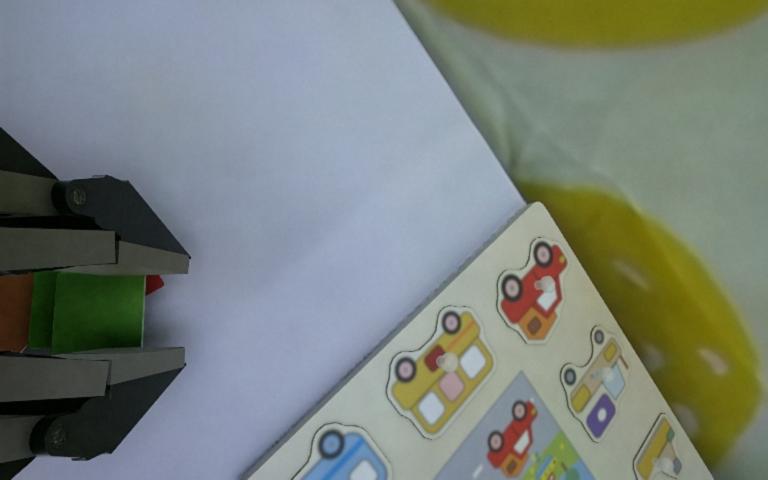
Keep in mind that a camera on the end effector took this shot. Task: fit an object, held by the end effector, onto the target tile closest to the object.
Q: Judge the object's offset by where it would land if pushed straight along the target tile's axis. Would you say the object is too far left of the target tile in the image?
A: No
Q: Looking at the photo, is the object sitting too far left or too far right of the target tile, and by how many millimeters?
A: Too far right, 7.9 mm
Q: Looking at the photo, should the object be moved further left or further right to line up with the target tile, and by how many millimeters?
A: Further left, 7.9 mm
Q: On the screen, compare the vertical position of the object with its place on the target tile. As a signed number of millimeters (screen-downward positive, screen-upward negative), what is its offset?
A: +1.2 mm
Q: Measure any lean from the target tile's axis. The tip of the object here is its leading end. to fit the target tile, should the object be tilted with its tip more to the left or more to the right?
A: left
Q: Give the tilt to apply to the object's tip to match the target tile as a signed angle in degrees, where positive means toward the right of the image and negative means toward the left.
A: -13.7°
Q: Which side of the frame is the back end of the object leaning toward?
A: Left
